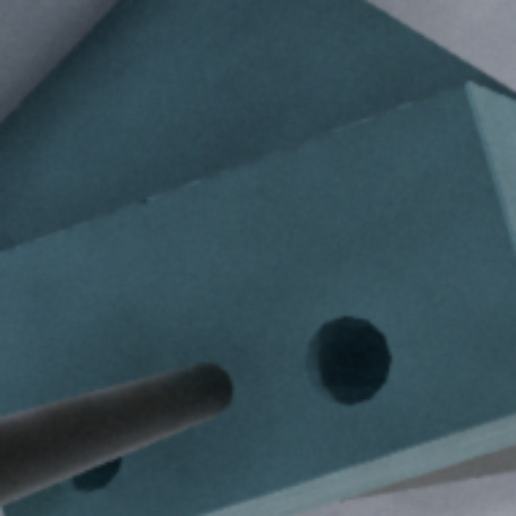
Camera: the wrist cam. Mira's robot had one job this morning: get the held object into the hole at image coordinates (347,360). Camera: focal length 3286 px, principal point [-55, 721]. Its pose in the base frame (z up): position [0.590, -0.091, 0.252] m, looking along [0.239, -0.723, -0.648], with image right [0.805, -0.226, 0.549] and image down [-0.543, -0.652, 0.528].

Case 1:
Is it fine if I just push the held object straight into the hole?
No. Tilt the held object's rear end 5° up in the image and 3° away from the camera, pivoting on its leading end. Move the held object 2.8 mm up in the image and 8.5 mm toward the camera. Then guide it straight in.
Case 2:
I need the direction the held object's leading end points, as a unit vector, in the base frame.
[0.58, -0.63, -0.52]
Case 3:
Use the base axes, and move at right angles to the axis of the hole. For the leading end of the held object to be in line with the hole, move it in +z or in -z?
+z
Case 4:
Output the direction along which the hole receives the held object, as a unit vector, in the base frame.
[0.57, -0.70, -0.44]
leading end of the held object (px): [208, 389]
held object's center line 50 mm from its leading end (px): [20, 453]
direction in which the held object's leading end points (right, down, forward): [0.32, -0.18, 0.93]
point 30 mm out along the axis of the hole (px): [243, 354]
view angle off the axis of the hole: 15°
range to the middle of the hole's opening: 27.5 cm
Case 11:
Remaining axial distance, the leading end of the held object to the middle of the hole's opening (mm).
Unclear from nearly end-on: probably 0 to 19 mm. A side view would settle it.
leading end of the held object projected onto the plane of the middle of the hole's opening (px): [247, 390]
